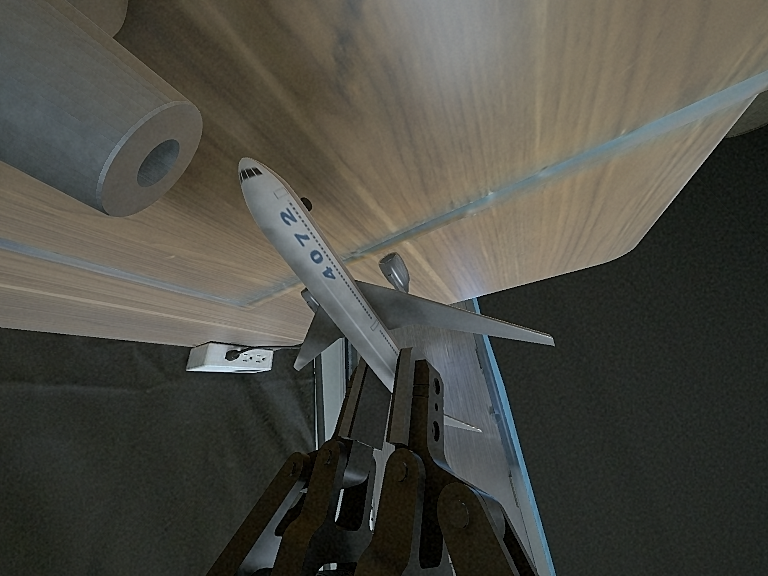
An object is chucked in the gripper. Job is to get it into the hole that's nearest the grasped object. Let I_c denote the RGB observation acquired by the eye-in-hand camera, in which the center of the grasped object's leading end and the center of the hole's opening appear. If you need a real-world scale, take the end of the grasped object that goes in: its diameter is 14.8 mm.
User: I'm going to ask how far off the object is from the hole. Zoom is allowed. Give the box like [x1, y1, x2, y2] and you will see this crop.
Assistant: [0, 0, 390, 390]
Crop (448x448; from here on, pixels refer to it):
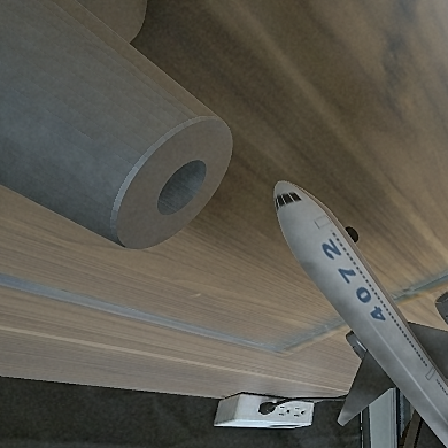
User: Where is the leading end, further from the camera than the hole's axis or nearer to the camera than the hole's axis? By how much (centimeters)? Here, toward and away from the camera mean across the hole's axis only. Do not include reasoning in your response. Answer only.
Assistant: 0.14 cm nearer
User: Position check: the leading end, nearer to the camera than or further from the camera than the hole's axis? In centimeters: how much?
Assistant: 0.14 cm nearer
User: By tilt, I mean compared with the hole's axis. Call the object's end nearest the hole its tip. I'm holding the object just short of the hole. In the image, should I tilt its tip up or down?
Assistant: Down
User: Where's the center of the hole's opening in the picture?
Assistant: (183, 188)
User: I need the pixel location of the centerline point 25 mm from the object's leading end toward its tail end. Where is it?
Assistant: (337, 264)
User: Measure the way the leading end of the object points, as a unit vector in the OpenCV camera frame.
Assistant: [-0.48, -0.79, -0.39]
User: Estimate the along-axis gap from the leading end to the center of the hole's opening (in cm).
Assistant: 1.40
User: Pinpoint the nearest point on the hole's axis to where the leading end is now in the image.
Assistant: (245, 228)
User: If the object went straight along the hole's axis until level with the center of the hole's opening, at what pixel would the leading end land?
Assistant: (219, 134)
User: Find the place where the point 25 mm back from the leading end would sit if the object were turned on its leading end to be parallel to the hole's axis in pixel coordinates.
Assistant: (358, 244)
